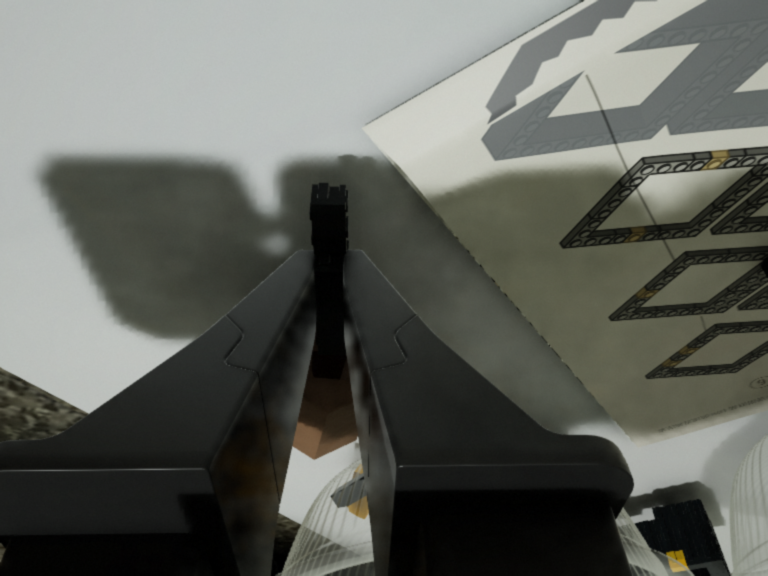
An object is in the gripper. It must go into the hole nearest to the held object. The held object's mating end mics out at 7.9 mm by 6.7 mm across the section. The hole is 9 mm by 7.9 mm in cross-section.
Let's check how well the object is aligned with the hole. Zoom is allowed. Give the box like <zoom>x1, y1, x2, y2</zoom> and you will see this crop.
<zoom>260, 270, 420, 430</zoom>
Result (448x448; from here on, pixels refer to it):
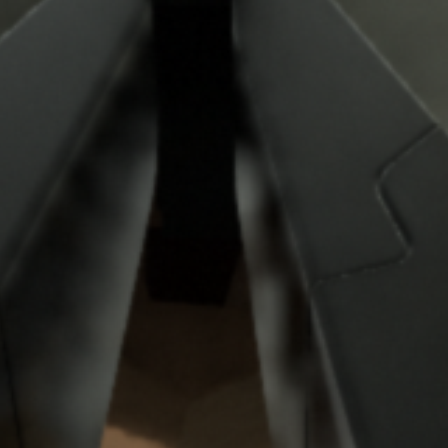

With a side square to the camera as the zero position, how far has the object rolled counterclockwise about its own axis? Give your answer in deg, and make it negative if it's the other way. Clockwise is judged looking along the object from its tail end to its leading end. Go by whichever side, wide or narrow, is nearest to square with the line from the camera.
-3.8

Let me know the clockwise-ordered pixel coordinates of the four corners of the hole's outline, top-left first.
[147, 225], [245, 235], [244, 309], [143, 299]

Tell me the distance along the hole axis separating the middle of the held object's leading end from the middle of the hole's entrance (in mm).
6.5

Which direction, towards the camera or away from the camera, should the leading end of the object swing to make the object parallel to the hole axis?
Away

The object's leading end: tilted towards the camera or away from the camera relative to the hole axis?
Towards

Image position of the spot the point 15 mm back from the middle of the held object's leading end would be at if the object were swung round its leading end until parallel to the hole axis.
[232, 105]

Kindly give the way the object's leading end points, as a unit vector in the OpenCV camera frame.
[-0.03, 0.70, 0.71]

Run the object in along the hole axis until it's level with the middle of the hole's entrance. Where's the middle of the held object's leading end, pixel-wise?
[194, 250]

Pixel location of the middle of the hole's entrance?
[195, 266]

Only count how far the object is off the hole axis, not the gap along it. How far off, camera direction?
1.7 mm too far from the camera.

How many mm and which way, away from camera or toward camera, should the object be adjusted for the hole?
1.7 mm toward the camera.

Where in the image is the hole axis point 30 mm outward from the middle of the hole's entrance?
[252, 55]

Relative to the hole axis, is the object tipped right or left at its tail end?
Left

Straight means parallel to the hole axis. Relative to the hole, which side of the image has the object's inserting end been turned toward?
Right

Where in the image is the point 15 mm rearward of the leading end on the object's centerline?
[200, 92]

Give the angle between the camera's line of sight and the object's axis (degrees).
39.6

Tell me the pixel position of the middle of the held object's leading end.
[205, 209]
